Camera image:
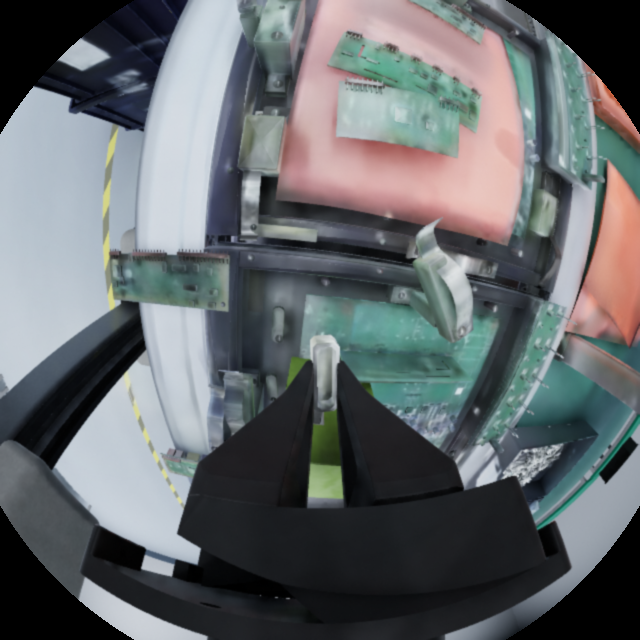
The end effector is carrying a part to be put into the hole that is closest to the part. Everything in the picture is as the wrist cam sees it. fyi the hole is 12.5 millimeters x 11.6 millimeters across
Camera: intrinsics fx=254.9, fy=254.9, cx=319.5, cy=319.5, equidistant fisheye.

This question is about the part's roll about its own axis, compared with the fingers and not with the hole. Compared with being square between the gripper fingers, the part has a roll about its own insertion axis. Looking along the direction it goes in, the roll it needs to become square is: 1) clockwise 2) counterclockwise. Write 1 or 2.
1
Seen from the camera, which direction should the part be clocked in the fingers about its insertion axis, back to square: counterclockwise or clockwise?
clockwise
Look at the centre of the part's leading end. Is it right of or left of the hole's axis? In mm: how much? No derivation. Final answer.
right, 5.6 mm
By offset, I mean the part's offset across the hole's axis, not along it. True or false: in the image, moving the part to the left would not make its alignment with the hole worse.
True
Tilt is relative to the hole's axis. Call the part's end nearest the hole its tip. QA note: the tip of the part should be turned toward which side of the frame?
Left
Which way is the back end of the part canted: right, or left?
It's canted left.
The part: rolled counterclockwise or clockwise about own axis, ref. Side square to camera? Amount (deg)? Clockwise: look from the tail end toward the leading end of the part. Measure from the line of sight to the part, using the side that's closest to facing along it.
counterclockwise, 10°
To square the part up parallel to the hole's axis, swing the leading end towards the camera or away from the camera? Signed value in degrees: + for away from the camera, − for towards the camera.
4
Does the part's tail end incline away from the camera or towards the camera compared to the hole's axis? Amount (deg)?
away, 4°
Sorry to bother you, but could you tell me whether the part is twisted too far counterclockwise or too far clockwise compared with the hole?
Counterclockwise
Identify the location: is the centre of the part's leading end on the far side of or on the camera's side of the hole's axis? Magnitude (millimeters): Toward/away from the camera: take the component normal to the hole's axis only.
camera's side, 8.7 mm
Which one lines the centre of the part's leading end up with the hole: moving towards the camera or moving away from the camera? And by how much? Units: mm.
away, 8.7 mm
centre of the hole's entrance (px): (311, 416)
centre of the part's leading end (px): (324, 405)
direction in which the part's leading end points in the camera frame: [0.01, 0.95, 0.32]
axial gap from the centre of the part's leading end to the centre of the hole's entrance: 17.3 mm
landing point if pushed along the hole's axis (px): (319, 428)
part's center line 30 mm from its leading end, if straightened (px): (334, 353)
